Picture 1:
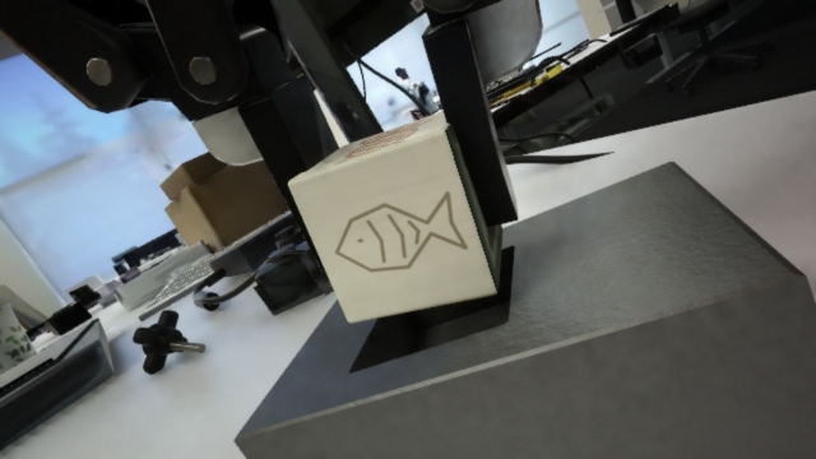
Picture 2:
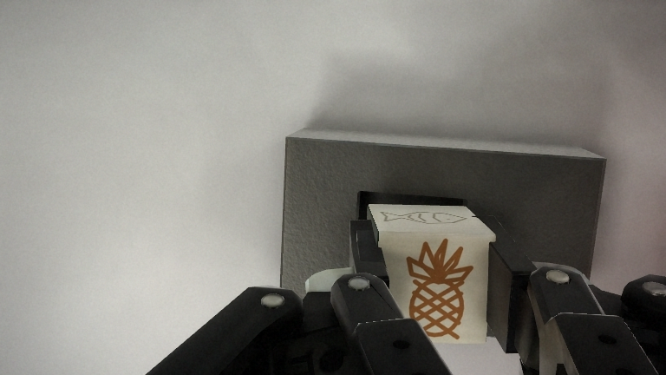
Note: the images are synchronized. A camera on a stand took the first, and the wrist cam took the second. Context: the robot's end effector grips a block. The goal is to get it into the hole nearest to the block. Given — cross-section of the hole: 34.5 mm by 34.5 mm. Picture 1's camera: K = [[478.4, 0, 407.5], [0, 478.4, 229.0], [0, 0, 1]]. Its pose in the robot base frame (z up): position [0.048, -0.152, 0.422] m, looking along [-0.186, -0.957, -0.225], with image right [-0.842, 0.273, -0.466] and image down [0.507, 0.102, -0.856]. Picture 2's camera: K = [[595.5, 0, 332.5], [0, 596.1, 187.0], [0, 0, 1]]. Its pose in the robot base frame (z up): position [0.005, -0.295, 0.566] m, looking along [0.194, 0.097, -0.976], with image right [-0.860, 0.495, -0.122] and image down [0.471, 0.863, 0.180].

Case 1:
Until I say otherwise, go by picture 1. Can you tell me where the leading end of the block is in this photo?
(432, 274)

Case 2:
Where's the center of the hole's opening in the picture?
(438, 303)

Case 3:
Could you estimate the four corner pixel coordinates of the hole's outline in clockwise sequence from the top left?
(392, 291), (514, 244), (509, 322), (347, 374)

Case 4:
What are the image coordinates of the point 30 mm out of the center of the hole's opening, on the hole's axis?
(372, 182)

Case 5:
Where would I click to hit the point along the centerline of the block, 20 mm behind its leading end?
(402, 188)

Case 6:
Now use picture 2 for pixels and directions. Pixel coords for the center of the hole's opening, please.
(407, 247)

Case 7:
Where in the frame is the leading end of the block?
(413, 252)

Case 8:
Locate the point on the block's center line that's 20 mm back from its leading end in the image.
(426, 274)

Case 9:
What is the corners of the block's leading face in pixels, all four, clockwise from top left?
(366, 203), (466, 205), (459, 299), (362, 298)

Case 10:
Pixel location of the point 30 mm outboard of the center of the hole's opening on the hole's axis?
(407, 278)

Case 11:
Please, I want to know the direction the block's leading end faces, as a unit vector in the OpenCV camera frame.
[-0.04, -0.20, 0.98]

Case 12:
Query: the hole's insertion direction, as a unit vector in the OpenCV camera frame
[0.12, -0.18, 0.98]

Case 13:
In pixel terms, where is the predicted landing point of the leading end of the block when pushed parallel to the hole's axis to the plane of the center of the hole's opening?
(413, 246)

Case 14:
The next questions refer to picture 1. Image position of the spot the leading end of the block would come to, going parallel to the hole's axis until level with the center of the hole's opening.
(446, 299)

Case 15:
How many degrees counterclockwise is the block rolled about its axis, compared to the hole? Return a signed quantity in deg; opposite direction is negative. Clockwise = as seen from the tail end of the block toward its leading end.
1.3

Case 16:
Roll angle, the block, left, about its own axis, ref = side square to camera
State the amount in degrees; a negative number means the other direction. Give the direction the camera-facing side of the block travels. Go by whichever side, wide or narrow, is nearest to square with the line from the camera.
17.5

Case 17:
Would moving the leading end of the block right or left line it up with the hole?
left

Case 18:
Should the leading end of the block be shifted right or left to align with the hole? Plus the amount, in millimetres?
2 mm left

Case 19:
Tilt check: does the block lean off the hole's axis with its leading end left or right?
left

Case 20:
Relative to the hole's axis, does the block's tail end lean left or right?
right

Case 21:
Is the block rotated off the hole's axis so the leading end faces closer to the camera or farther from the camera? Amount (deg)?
4.1° farther

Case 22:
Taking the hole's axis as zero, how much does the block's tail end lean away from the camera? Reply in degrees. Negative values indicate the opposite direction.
-4.1

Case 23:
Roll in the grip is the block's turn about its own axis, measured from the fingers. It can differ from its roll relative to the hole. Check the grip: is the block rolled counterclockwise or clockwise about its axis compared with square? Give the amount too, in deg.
1.9° clockwise
